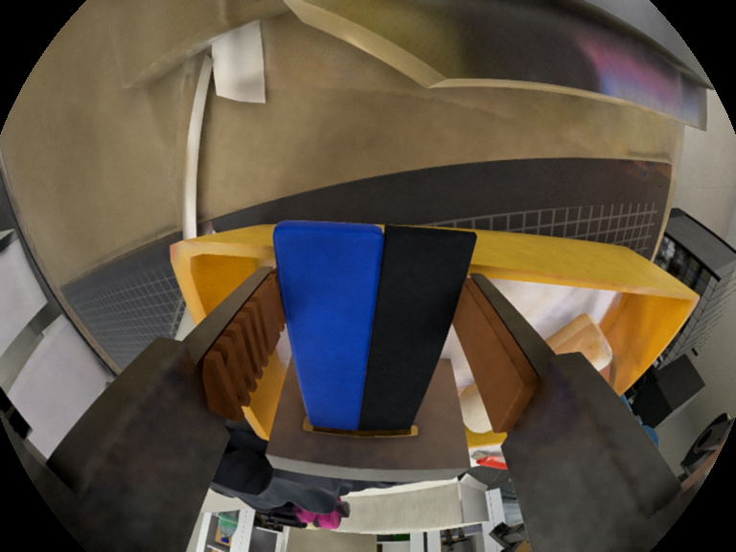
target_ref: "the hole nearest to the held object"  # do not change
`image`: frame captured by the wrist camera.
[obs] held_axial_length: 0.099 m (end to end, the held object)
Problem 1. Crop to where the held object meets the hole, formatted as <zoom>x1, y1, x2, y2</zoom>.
<zoom>210, 182, 580, 552</zoom>
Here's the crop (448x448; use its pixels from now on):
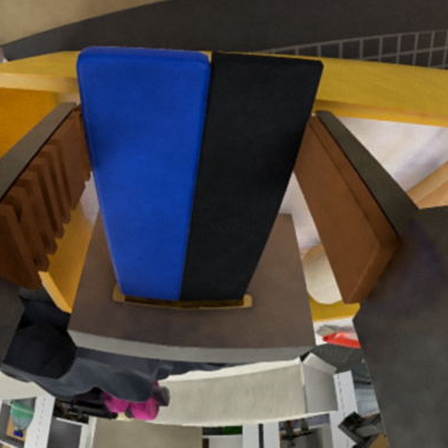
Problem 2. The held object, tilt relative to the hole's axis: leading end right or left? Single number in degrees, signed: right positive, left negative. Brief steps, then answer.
Leading end at [183, 295]
50 mm back along its center line: [192, 222]
If it were straight, that would be at [205, 223]
The difference has a component of 12.7 px left
At about 3.69 px/mm, that's 12.7 / 3.69 = 3.4 mm
Its tail end leans asin(3.4 / 50) = 4° that way, so its leading end points right
Answer: 4
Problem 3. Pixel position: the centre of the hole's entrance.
[183, 300]
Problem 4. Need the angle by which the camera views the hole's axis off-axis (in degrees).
24
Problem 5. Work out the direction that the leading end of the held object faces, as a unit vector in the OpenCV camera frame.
[-0.07, 0.82, 0.57]
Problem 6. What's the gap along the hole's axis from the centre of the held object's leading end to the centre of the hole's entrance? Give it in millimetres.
4.4 mm
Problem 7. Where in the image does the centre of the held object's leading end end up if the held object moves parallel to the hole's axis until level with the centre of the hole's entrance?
[181, 300]
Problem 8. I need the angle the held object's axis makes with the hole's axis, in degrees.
4
